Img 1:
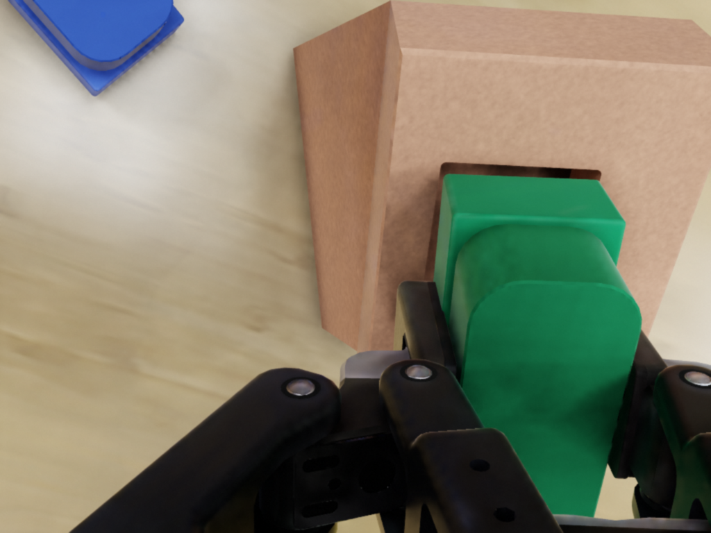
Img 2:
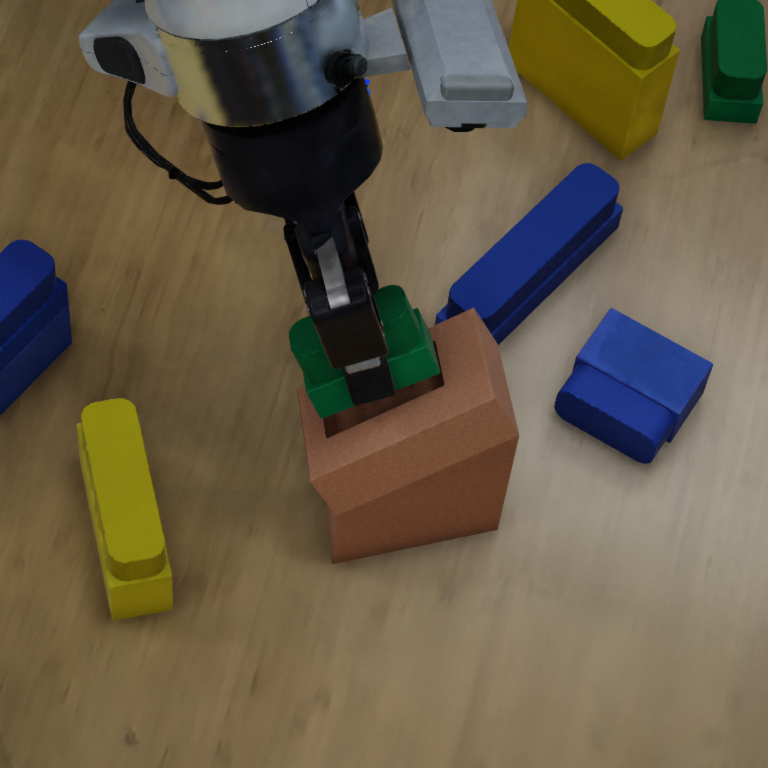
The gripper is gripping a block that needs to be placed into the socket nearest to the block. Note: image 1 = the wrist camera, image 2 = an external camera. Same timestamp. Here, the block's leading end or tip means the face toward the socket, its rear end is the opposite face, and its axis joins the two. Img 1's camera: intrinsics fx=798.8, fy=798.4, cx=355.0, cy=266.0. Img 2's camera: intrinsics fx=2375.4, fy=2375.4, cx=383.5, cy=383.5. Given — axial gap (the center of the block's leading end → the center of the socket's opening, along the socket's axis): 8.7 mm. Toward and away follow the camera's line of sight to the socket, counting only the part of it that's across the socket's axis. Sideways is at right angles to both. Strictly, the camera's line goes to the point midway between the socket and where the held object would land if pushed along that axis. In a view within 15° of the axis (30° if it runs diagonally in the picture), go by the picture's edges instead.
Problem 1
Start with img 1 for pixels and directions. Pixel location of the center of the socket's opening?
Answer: (495,293)

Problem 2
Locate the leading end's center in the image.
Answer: (502,311)

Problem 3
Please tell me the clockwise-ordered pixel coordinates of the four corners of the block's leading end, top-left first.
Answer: (443,173), (600,179), (551,426), (419,421)

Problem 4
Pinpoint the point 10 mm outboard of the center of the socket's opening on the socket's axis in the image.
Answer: (502,321)

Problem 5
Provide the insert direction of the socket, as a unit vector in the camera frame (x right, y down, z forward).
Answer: [-0.03, -0.58, 0.82]

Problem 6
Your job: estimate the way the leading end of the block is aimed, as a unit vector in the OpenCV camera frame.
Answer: [0.01, -0.48, 0.88]

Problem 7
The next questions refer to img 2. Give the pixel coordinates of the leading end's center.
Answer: (376,376)

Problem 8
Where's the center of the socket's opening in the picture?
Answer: (380,389)

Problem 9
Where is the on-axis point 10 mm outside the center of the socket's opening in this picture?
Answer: (371,376)

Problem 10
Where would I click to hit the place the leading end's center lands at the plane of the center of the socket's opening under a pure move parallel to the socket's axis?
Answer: (384,387)

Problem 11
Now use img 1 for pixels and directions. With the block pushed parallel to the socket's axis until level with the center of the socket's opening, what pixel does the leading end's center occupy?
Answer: (495,287)

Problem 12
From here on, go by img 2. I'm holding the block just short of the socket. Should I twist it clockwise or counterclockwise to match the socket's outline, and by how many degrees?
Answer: Clockwise, 2 degrees.

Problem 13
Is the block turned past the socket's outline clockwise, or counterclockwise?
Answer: counterclockwise

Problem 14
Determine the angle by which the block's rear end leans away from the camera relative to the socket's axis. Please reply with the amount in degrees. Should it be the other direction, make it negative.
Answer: +1

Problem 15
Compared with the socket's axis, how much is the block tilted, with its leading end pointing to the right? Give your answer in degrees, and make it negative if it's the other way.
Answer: -7

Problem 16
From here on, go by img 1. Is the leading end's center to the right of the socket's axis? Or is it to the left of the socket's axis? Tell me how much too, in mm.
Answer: Right, 0.5 mm

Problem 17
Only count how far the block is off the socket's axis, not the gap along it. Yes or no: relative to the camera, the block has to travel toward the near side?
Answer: No

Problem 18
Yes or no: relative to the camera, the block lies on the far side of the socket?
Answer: No
